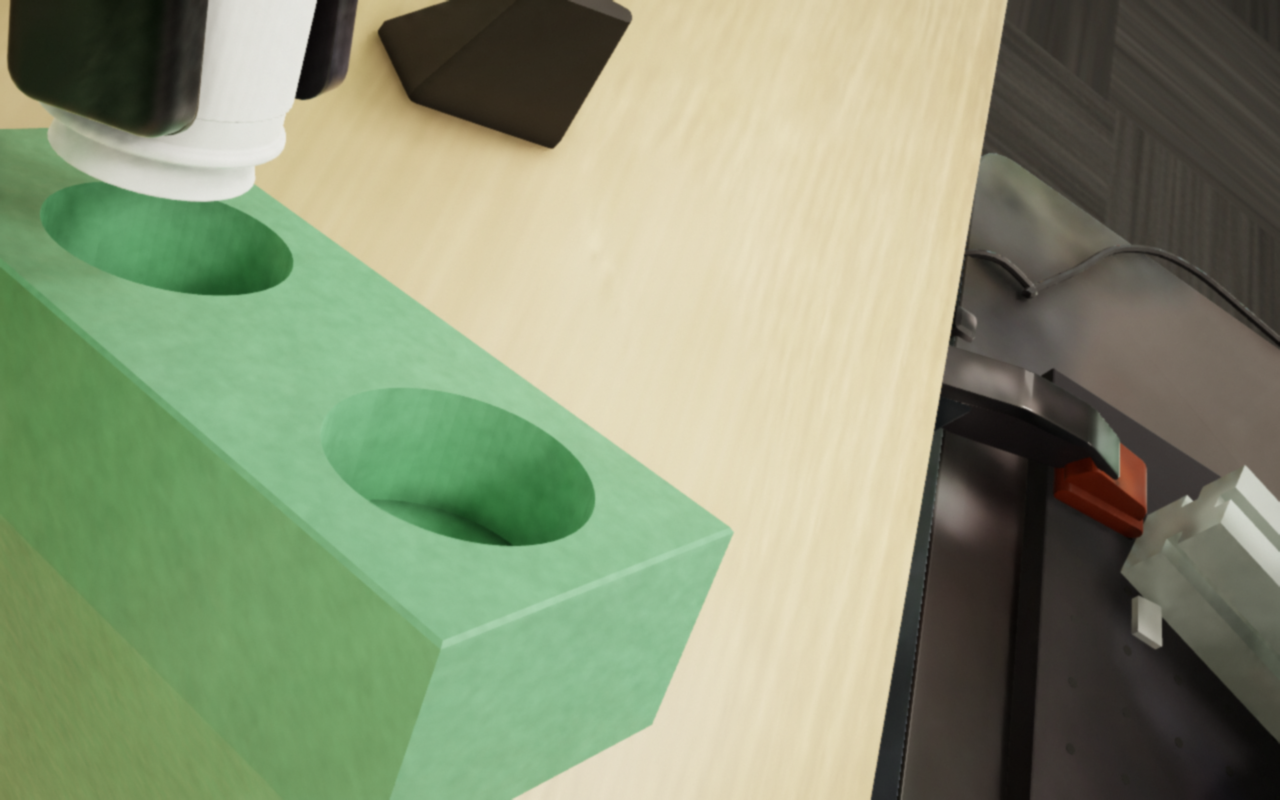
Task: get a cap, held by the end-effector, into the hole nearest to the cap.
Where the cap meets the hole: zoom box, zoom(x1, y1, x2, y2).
zoom(0, 130, 450, 580)
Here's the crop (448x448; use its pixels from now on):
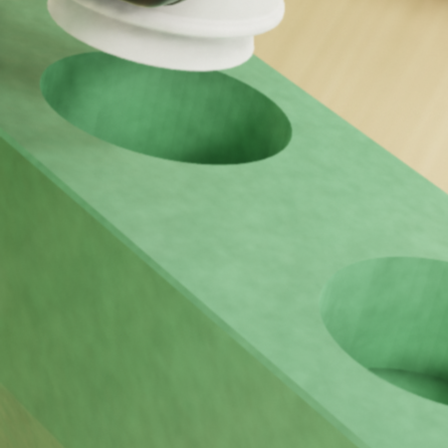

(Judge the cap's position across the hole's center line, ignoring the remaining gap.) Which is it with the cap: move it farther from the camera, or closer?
Move it farther from the camera, 9.3 mm.

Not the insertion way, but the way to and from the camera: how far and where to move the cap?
9.3 mm farther from the camera

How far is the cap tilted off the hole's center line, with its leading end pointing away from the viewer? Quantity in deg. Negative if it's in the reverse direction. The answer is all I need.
0
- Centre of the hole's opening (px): (169, 105)
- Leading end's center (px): (152, 26)
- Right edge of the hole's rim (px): (292, 132)
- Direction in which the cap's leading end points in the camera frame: [-0.32, 0.85, 0.42]
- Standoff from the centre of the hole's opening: 14.4 mm
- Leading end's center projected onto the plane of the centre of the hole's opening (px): (132, 126)
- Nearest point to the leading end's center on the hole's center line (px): (190, 9)
